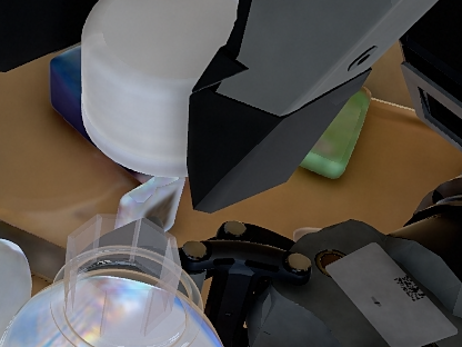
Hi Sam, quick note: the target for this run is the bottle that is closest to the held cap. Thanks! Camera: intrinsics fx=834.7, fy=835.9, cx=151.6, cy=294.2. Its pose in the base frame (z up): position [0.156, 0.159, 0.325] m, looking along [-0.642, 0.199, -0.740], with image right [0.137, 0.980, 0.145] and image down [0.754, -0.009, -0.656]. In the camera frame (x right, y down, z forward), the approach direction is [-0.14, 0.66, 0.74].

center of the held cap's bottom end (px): (170, 112)
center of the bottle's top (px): (124, 252)
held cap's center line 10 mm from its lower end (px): (173, 66)
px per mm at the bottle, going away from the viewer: 3.5
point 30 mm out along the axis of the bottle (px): (144, 136)
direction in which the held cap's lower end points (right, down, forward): [-0.04, 0.56, 0.83]
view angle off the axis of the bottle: 45°
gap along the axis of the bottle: 38.1 mm
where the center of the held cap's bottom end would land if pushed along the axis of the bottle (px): (140, 266)
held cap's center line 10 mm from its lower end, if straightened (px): (180, 61)

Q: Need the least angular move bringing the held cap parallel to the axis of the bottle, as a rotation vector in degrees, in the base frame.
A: [-7, -7, 0]

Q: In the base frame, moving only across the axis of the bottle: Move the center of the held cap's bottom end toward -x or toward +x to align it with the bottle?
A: -x

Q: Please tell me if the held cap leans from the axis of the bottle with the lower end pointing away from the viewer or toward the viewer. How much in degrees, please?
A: 8° away

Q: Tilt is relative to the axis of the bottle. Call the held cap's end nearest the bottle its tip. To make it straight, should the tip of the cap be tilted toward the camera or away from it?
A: The tip should be tilted 8° toward the camera.

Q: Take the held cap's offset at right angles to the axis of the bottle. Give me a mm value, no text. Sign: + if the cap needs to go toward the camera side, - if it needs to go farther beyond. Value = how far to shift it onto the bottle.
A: -3.0

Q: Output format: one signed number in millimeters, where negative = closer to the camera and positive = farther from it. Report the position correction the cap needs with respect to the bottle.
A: 3.0

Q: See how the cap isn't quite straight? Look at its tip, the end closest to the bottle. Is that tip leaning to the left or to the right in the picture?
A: Right
